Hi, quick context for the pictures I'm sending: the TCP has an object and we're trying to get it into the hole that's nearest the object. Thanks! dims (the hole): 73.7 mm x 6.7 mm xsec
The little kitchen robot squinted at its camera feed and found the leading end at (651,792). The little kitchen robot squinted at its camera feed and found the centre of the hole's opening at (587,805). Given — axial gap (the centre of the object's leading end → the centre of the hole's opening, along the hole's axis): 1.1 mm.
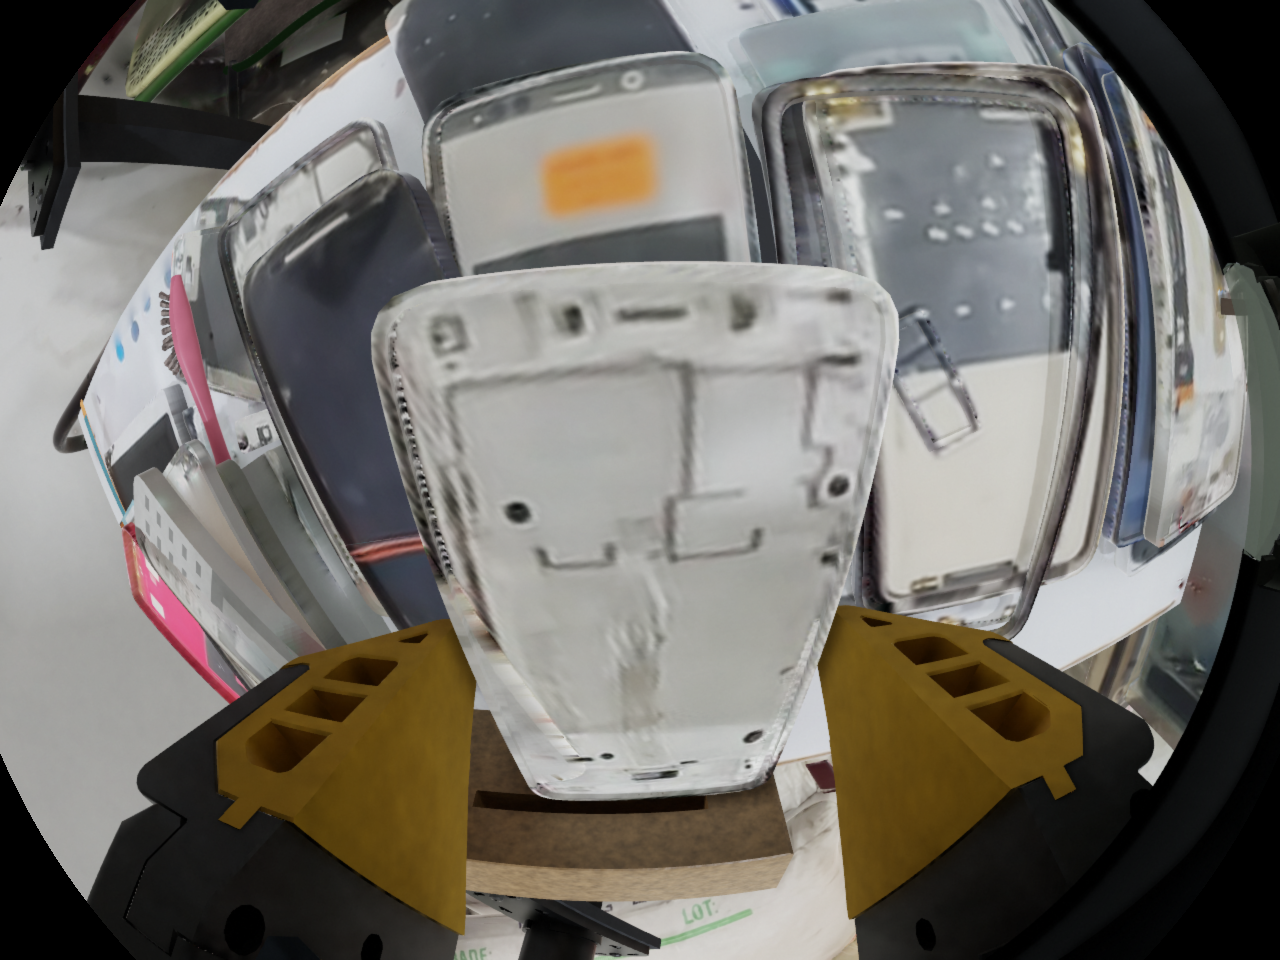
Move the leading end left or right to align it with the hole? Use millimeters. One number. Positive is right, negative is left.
-20.1

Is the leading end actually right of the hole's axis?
yes

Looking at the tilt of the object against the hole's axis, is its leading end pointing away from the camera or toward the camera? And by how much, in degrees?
away, 8.8°

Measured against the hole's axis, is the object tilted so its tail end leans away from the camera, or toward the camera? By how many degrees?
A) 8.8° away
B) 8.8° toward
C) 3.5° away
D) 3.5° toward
B

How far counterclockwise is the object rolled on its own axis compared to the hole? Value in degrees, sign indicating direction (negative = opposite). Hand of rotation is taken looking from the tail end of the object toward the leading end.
+0.7

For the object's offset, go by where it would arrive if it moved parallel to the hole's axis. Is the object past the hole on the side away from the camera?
Yes

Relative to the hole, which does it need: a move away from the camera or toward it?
toward
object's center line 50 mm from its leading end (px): (648,712)
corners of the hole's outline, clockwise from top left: (476,790), (706,791), (708,808), (472,806)
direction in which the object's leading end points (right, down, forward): [0.03, 0.86, 0.51]
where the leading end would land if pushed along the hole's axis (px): (651,793)
